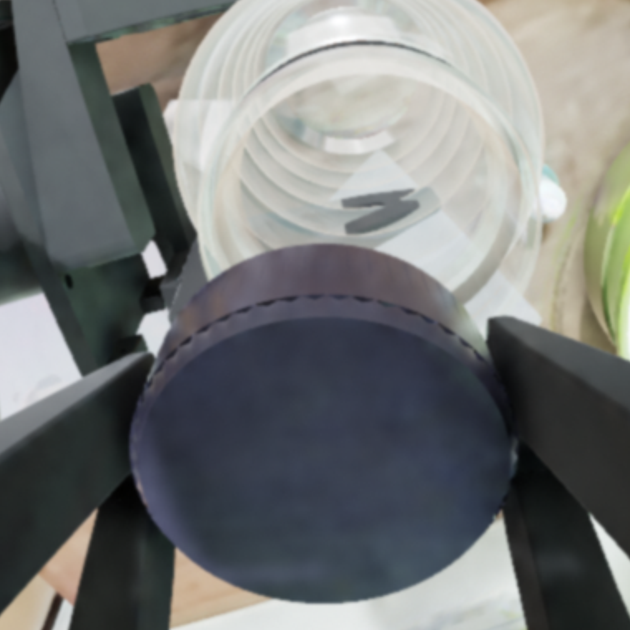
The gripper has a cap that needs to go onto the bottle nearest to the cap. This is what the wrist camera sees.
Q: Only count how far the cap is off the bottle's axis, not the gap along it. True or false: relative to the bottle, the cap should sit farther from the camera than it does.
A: False

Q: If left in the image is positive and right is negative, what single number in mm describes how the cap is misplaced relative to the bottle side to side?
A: +5.3 mm

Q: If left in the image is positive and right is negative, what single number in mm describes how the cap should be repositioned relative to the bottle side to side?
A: -5.3 mm

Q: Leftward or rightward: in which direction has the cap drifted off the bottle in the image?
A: Leftward

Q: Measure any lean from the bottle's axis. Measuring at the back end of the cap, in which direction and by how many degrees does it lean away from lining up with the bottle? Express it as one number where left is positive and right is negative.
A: -2°

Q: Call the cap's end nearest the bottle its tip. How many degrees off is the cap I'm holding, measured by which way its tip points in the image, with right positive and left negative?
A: -2°
